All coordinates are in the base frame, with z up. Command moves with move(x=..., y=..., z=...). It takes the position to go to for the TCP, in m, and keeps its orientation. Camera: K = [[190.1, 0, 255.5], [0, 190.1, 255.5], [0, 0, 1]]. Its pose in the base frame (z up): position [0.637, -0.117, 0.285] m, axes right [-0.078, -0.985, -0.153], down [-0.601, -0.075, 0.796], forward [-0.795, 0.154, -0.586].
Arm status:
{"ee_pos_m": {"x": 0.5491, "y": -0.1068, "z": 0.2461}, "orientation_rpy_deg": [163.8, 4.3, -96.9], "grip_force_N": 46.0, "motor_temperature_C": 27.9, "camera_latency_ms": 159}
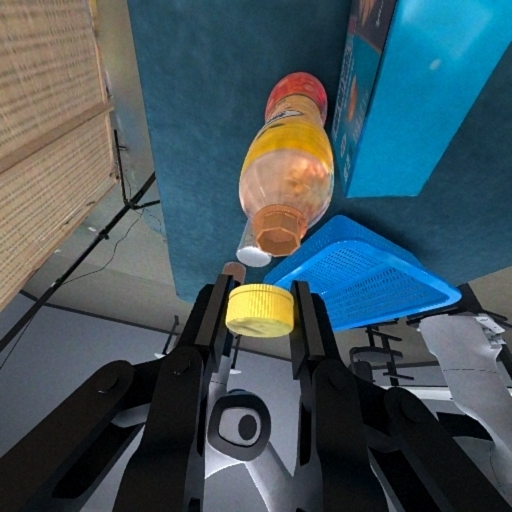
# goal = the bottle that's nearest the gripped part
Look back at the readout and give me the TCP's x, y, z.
{"x": 0.5491, "y": -0.1068, "z": 0.2461}
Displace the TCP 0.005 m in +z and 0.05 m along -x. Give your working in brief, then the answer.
Now at {"x": 0.5491, "y": -0.1068, "z": 0.2461}
Move by {"x": -0.0500, "y": 0.0000, "z": 0.0050}
x: 0.5491 - 0.0500 = 0.4991
y: -0.1068 + 0.0000 = -0.1068
z: 0.2461 + 0.0050 = 0.2511
Final answer: move(x=0.4991, y=-0.1068, z=0.2511)
